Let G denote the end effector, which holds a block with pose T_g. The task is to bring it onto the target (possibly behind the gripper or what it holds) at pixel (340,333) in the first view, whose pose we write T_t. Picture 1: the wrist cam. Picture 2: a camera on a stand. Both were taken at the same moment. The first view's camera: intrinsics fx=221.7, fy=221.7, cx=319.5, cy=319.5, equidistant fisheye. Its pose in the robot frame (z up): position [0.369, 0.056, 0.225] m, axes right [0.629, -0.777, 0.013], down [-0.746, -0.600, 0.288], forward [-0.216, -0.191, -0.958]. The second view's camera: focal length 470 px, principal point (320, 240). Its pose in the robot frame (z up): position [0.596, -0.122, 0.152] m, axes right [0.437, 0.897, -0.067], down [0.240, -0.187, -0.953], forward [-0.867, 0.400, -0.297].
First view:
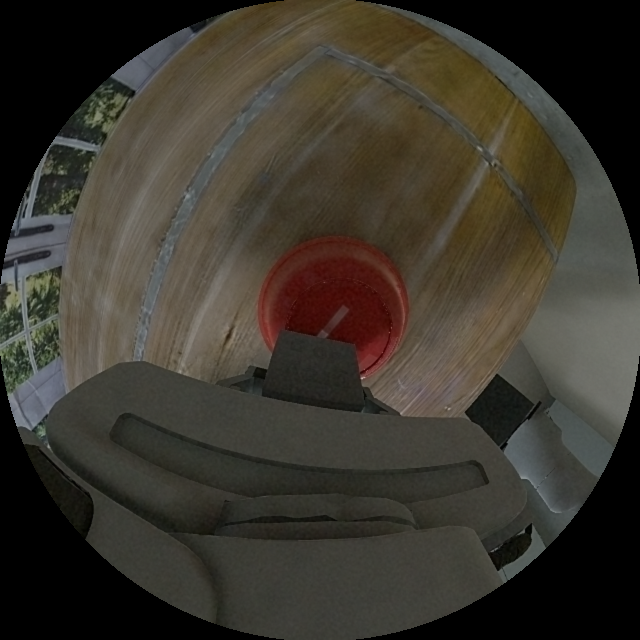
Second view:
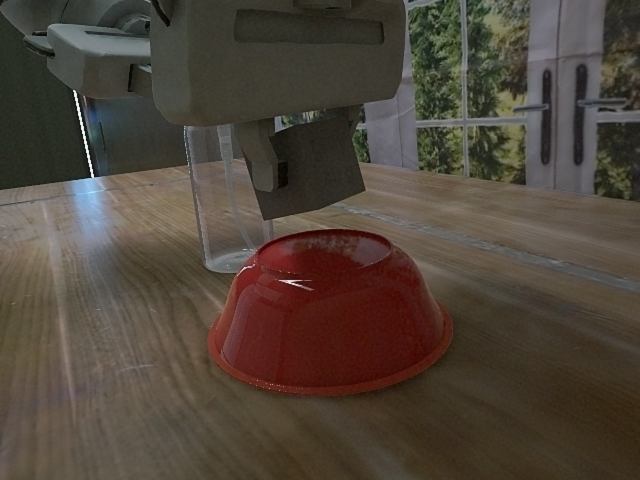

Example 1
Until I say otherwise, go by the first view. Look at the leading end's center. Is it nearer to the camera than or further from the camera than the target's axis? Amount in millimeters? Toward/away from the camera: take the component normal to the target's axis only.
further, 14.1 mm

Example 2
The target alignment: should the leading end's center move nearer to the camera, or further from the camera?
nearer

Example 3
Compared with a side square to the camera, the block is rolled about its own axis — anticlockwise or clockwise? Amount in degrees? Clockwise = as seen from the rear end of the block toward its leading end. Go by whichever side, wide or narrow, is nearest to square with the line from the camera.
clockwise, 8.5°

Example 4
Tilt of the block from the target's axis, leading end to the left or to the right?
right

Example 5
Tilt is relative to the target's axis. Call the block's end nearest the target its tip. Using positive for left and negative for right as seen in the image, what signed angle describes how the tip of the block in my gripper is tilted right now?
-3.3°

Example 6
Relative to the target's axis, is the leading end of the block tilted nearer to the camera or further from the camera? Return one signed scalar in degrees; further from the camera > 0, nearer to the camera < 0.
-14.3

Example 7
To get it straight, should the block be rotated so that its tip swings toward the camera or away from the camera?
Away from the camera
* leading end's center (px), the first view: (310, 364)
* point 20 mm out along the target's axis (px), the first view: (342, 342)
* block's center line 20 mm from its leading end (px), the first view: (308, 384)
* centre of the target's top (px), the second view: (324, 249)
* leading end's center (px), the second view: (315, 205)
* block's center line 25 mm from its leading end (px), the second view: (305, 171)
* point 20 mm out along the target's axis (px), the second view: (322, 220)
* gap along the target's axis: 23.0 mm
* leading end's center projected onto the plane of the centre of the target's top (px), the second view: (317, 237)
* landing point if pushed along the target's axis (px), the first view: (310, 351)

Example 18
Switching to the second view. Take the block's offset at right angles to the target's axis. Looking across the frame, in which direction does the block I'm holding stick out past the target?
To the left.
